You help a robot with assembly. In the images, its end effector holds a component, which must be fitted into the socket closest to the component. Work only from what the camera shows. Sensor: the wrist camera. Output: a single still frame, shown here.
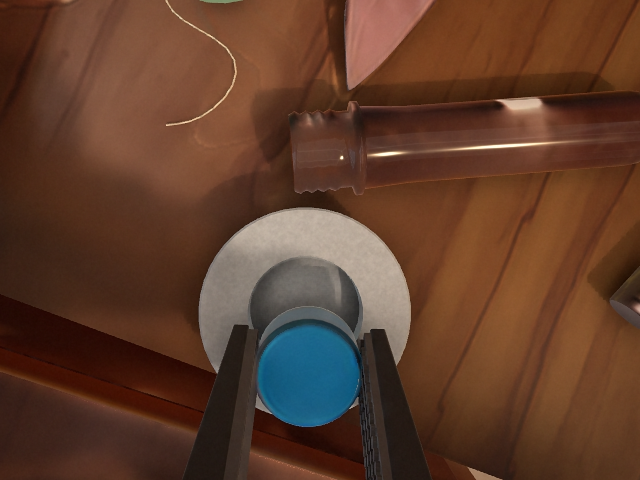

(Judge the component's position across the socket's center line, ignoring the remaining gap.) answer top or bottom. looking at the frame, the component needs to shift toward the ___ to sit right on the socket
top
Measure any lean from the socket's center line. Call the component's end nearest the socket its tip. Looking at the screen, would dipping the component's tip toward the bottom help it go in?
Yes
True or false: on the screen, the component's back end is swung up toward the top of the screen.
False
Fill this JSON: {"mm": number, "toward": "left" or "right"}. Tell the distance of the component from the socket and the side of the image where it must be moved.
{"mm": 1, "toward": "left"}
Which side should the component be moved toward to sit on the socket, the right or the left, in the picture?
left
